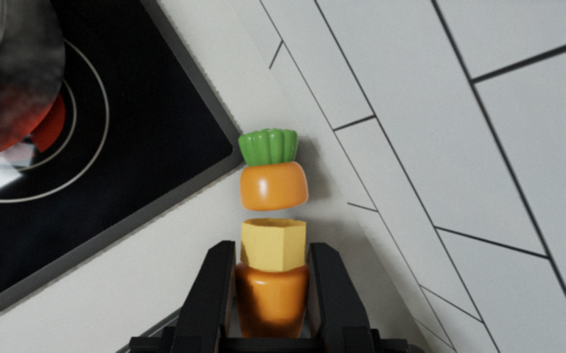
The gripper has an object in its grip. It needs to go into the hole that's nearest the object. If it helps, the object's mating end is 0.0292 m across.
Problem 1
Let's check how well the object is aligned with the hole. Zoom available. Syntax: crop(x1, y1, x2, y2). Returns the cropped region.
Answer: crop(170, 113, 410, 353)
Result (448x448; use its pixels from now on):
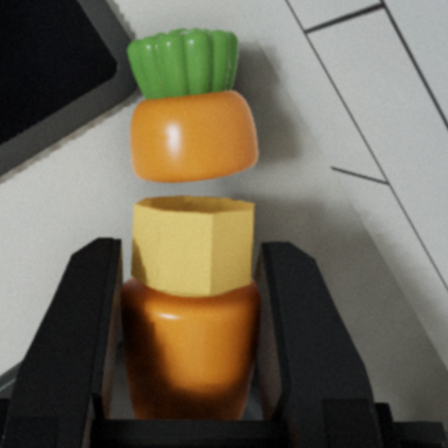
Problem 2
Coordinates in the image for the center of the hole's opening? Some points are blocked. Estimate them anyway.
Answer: [196, 170]
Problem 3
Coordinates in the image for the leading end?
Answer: [196, 203]
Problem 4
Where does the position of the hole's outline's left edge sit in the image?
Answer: [143, 176]
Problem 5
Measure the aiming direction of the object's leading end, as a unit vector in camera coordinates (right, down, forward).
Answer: [0.04, -1.00, 0.03]
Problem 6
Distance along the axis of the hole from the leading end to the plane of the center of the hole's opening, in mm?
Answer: 5 mm
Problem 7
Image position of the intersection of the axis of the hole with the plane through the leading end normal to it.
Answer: [198, 187]
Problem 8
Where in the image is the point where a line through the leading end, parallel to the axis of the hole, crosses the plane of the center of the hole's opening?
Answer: [193, 183]
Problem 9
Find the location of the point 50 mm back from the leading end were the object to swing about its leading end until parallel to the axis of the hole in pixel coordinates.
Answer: [217, 389]
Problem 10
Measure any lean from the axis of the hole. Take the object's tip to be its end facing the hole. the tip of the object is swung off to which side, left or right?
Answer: right
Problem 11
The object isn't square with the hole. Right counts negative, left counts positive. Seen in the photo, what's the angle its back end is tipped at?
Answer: 8.7°
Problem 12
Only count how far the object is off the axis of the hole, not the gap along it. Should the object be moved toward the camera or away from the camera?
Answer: away from the camera
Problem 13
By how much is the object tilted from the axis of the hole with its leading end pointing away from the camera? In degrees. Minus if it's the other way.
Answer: 5.5
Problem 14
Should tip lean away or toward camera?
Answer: toward
